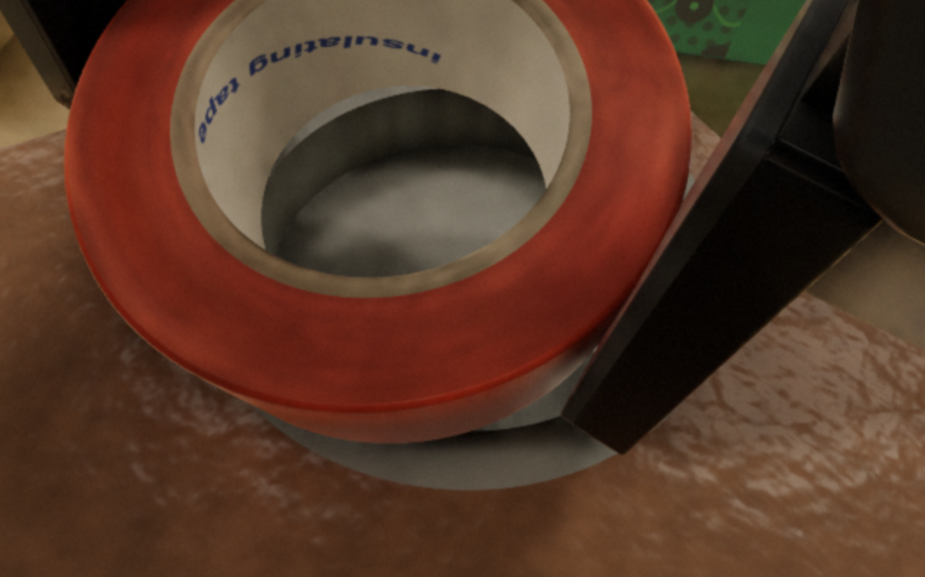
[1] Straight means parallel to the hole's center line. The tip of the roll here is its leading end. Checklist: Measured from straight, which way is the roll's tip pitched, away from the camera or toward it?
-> The tip is pitched 14° away from the camera.
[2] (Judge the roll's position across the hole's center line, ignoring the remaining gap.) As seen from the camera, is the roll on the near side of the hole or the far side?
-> near
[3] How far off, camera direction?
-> 4 mm too close to the camera.
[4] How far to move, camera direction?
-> 4 mm away from the camera.
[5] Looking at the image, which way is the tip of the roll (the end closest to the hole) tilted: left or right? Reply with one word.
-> right
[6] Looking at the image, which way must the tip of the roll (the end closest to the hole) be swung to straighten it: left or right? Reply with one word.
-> left
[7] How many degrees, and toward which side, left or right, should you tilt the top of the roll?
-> 4 degrees, right
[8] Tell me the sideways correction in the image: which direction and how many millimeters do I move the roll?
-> Right, 8 mm
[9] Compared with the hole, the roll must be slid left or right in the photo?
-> Right
